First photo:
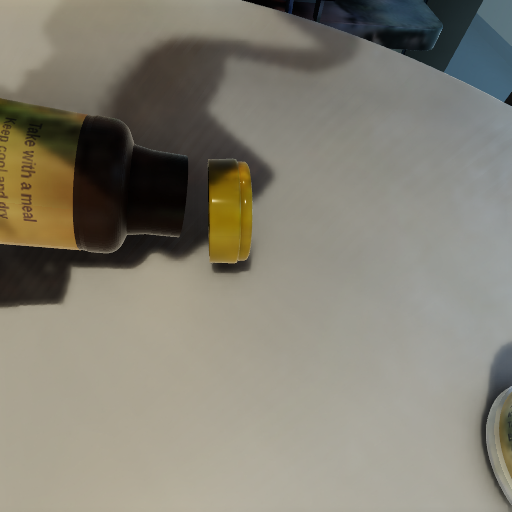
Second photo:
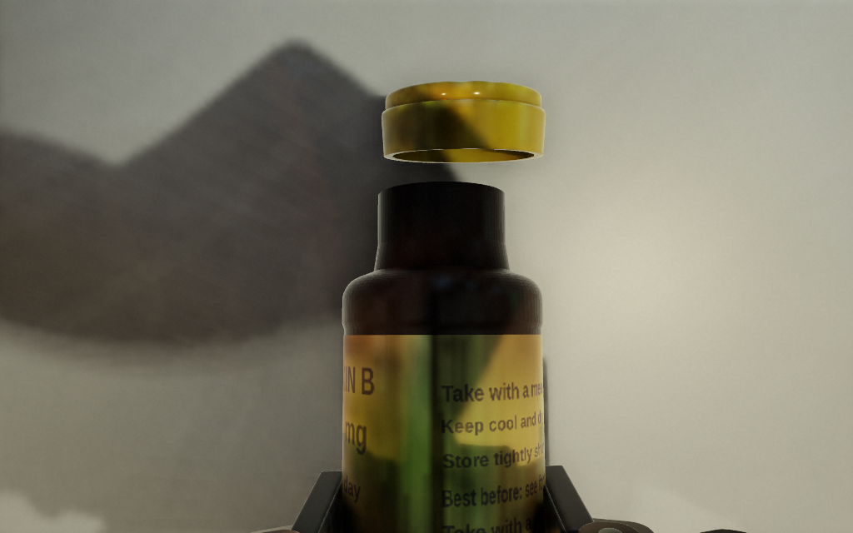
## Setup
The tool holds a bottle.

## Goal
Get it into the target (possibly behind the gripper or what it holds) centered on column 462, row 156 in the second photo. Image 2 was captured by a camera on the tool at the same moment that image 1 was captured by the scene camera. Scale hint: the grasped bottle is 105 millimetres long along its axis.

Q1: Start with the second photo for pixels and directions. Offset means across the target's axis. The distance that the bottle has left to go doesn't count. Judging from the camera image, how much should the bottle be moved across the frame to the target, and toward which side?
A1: 5.4 mm toward the right
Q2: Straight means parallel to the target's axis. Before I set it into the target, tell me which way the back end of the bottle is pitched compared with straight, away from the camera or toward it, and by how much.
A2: Toward the camera by 11°
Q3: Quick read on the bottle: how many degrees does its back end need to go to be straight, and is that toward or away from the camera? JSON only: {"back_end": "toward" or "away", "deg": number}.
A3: {"back_end": "away", "deg": 11}
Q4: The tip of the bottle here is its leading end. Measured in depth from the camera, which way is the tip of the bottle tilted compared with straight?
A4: Away from the camera
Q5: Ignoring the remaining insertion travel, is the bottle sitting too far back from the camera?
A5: No.
